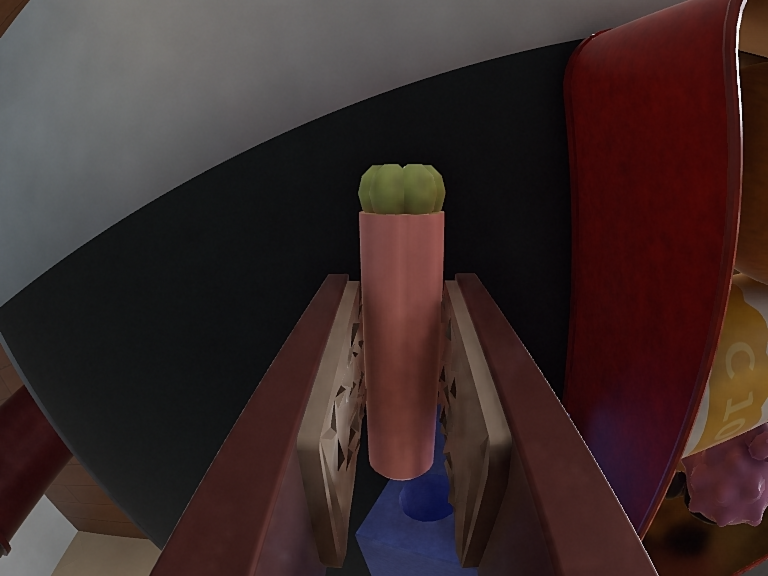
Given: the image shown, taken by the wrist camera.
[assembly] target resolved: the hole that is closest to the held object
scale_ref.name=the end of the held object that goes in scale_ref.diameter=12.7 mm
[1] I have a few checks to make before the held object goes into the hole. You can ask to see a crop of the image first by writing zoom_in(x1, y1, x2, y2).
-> zoom_in(220, 196, 600, 576)
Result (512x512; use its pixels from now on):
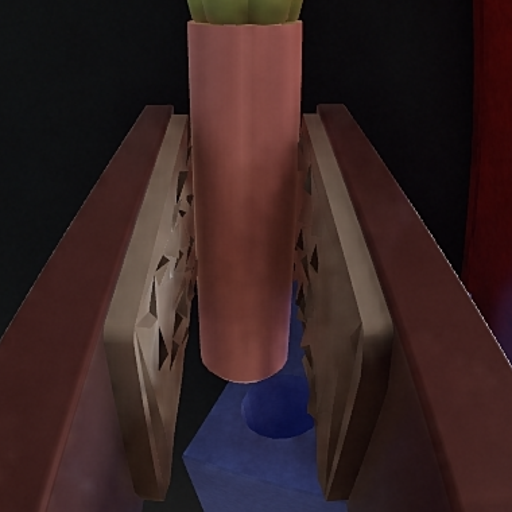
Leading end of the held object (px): (244, 360)
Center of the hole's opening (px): (282, 405)
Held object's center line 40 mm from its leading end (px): (245, 89)
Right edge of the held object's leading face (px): (287, 358)
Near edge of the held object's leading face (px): (248, 389)
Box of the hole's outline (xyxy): [241, 374, 324, 438]
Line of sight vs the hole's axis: 38.0°
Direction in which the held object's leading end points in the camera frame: [0.01, 0.96, 0.26]
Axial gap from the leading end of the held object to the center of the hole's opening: 1.48 cm
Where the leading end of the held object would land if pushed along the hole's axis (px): (255, 419)
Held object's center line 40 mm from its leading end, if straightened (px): (196, 103)
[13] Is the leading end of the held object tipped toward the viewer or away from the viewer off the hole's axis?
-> Toward
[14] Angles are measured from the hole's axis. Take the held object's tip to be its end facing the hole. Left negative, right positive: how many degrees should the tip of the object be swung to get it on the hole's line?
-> 8.3°
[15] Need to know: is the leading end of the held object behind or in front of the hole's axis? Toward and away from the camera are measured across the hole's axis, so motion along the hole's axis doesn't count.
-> In front
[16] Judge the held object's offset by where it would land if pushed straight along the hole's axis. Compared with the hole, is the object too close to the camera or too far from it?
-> Too close
